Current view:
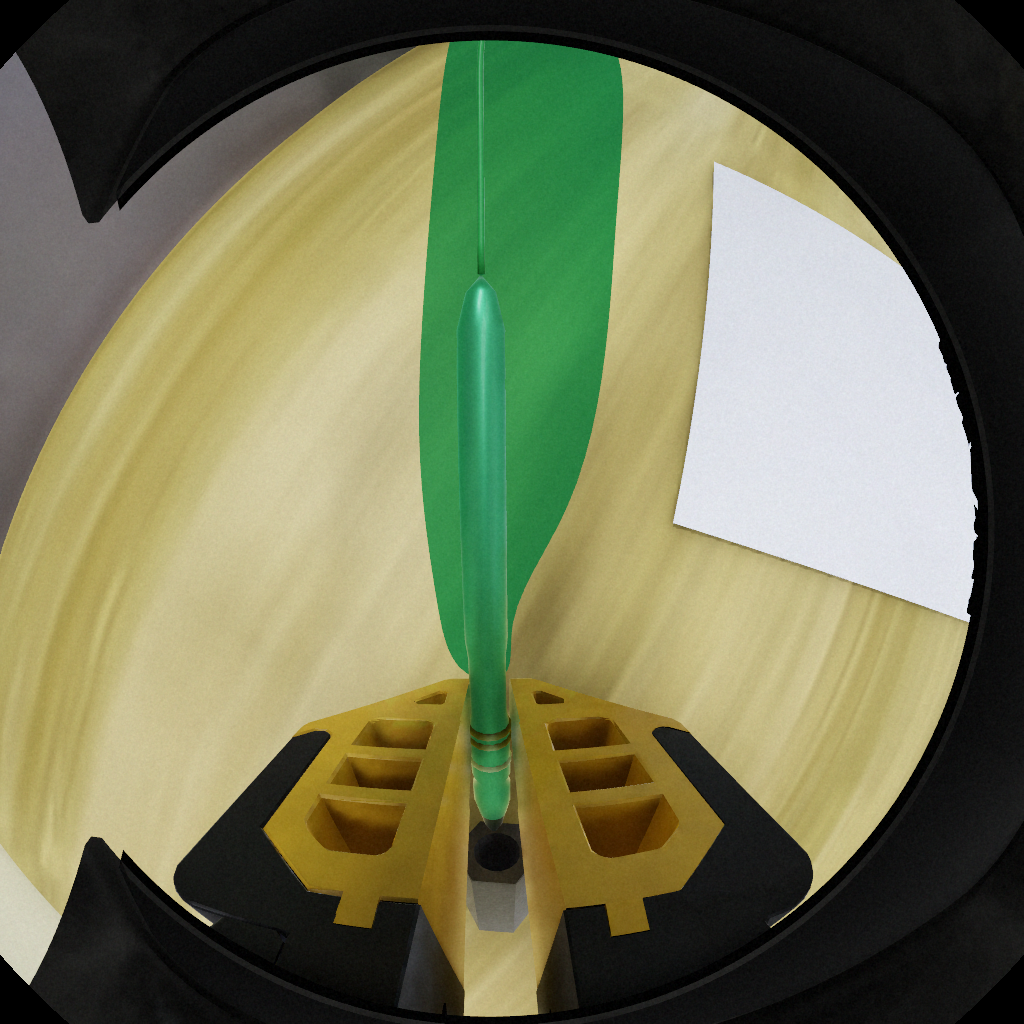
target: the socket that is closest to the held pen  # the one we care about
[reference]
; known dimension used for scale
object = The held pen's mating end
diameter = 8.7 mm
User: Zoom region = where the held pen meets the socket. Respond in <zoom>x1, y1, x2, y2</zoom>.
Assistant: <zoom>420, 770, 560, 910</zoom>
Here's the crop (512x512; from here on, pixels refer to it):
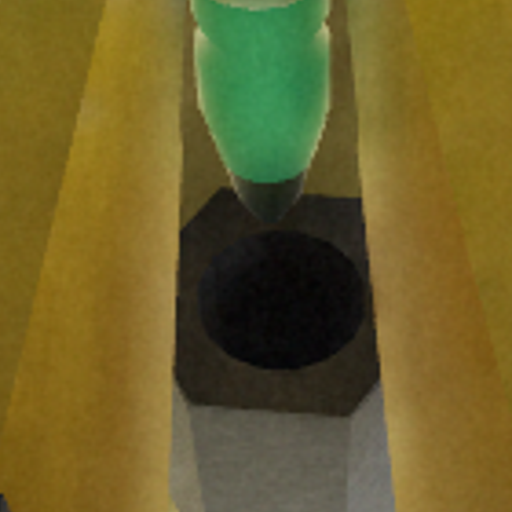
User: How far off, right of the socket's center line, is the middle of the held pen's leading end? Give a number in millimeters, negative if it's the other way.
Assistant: -0.6
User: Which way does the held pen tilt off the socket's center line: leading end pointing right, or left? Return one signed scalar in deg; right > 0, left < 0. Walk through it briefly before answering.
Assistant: Leading end at [270, 215]
20 mm back along its center line: [262, 50]
If it were straight, that would be at [265, 73]
The difference has a component of 2.2 px left
At about 15.72 px/mm, that's 2.2 / 15.72 = 0.1 mm
Its back end leans asin(0.1 / 20) = 0° that way
Final answer: 0
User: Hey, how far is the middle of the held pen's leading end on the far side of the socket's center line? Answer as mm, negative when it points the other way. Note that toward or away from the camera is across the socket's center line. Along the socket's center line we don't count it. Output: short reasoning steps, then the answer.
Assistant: Leading end at [270, 215], socket at [281, 299]
Gap along the axis ≈ 6.3 mm
Pushed straight in, it lands at [271, 253]
Its miss has a component of 45.5 px away from the camera
Scale that way ≈ 11.2 px/mm
Offset = 45.5 / 11.2 = 4.1 mm
Final answer: +4.1
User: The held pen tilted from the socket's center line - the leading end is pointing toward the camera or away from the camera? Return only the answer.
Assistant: Toward
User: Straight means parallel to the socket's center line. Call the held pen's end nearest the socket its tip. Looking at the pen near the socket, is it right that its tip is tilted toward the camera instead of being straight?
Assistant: Yes
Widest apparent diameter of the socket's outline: 170 px
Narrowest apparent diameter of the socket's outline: 138 px
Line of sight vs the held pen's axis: 34 deg
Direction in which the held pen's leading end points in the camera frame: [0.00, 0.96, 0.29]
